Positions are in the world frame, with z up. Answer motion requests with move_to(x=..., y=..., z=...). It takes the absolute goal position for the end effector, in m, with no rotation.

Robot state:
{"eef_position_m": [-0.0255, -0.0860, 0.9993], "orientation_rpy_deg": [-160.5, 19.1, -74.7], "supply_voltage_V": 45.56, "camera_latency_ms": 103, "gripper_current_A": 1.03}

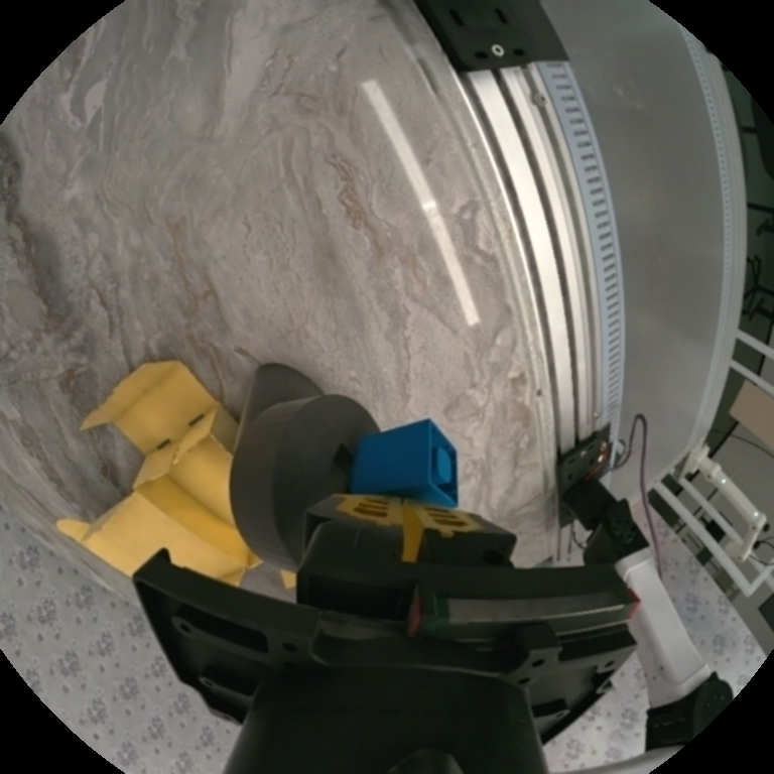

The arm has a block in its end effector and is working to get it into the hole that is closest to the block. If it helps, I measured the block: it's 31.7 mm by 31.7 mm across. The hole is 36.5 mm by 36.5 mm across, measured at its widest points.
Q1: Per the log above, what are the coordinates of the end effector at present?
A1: [-0.0255, -0.0860, 0.9993]
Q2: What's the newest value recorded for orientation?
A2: [-160.5, 19.1, -74.7]
